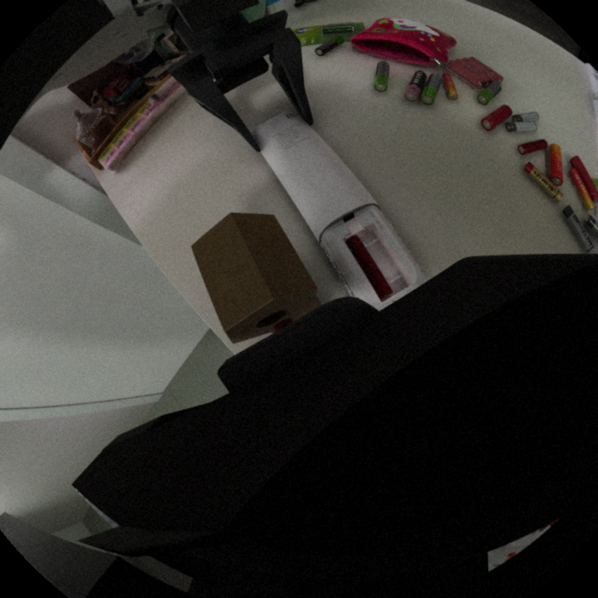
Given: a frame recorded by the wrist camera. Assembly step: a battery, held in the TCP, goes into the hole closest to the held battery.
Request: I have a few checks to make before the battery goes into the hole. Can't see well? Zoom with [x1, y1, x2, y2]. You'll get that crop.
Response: [220, 260, 320, 360]
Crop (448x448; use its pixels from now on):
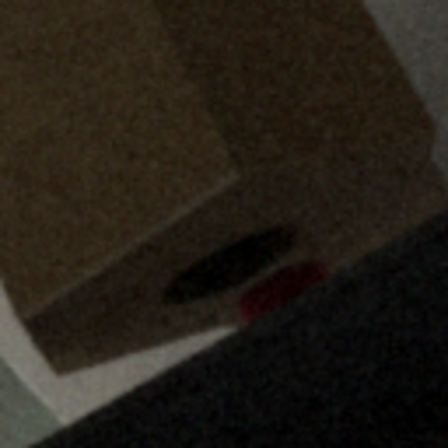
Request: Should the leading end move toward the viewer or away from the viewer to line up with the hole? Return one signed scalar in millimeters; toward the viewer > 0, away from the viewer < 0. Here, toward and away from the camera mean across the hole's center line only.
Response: +2
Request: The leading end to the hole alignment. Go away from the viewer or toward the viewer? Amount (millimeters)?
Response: 2 mm toward
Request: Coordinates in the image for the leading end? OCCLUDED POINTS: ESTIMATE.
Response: x=279, y=282
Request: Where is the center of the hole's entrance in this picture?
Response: x=233, y=265
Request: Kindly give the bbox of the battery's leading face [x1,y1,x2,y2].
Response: [232, 255, 325, 309]
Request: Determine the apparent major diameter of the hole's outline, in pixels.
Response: 155
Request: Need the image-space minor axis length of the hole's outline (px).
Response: 40
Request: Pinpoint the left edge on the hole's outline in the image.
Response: x=163, y=301
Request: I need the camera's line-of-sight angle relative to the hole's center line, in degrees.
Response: 75
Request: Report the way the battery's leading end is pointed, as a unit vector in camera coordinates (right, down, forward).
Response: [-0.46, -0.82, 0.34]
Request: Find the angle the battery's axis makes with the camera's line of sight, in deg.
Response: 73
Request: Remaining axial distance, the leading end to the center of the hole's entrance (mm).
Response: 3 mm
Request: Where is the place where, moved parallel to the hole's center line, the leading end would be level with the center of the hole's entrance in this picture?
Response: x=264, y=254
